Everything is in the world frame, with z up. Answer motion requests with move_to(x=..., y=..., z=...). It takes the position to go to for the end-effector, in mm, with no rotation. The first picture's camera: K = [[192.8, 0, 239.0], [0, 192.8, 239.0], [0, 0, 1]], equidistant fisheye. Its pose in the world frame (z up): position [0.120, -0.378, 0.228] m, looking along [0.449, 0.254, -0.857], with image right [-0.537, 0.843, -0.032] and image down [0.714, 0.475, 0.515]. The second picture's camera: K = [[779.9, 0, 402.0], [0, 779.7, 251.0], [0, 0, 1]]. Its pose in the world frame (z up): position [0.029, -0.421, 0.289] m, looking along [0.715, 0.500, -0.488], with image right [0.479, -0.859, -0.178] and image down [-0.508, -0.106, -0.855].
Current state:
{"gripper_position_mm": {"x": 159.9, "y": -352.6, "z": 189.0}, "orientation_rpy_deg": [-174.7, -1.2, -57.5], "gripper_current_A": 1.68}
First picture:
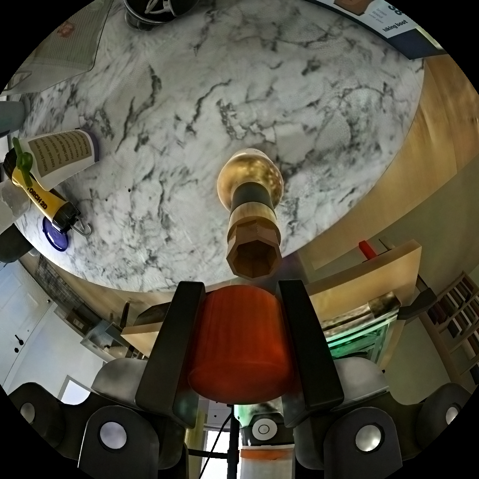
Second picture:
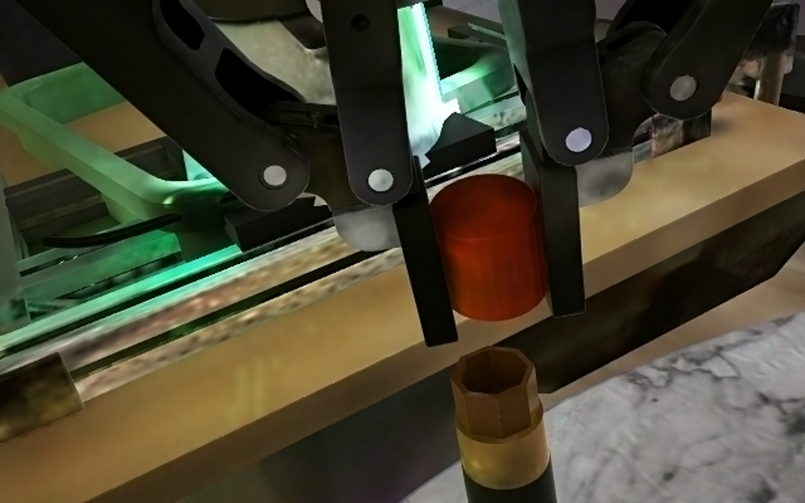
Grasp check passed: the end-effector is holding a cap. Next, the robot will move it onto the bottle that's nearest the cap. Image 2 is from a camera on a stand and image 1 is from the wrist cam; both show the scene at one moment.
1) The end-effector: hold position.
move_to(x=159.9, y=-352.6, z=189.0)

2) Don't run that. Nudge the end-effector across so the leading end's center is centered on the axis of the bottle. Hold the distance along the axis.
move_to(x=152.7, y=-352.6, z=189.0)
